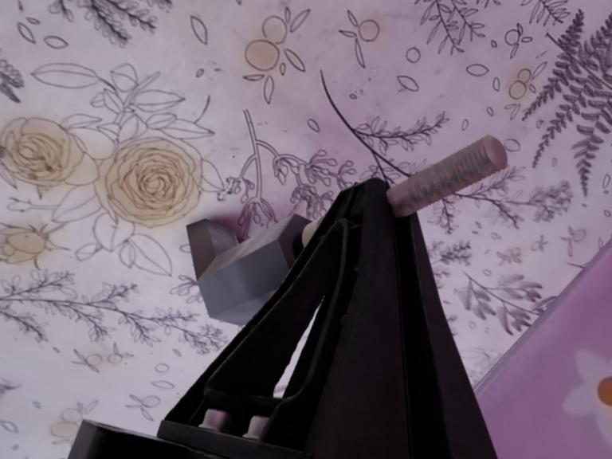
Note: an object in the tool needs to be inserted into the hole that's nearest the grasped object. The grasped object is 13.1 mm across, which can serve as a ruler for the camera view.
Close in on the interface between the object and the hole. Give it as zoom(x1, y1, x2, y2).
zoom(190, 90, 480, 380)
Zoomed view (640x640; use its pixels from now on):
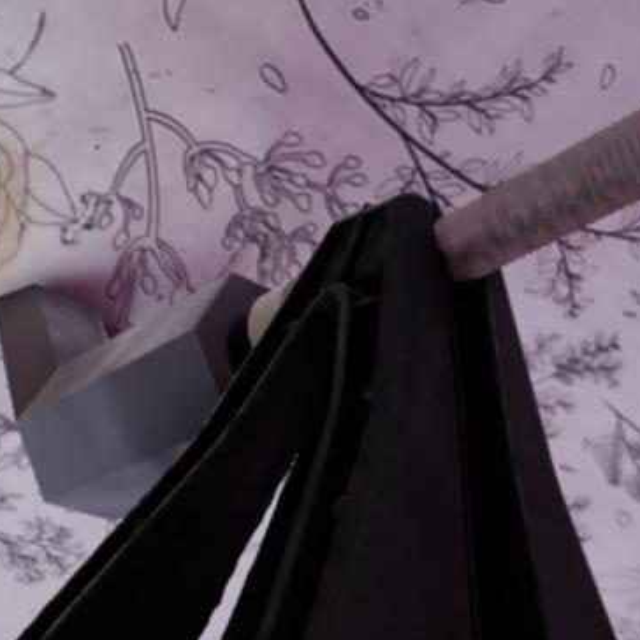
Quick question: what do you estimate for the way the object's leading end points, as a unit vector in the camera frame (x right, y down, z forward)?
[-0.60, 0.34, 0.72]
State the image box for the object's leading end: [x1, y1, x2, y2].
[244, 294, 320, 385]
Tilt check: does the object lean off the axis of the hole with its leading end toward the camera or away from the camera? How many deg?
away, 5 deg
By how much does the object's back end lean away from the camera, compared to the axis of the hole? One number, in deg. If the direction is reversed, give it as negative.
-5
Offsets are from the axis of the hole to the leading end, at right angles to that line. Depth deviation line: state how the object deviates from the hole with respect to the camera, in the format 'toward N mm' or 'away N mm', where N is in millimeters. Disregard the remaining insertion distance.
toward 4.4 mm
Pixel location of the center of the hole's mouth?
[267, 359]
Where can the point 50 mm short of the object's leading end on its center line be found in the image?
[576, 187]
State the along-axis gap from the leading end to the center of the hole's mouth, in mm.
8.2 mm
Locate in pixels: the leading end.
[283, 339]
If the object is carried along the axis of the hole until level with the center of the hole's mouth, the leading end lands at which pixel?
[243, 358]
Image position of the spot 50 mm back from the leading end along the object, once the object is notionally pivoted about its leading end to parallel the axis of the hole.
[600, 187]
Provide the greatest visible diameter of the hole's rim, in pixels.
107 px
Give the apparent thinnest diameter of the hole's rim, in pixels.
71 px
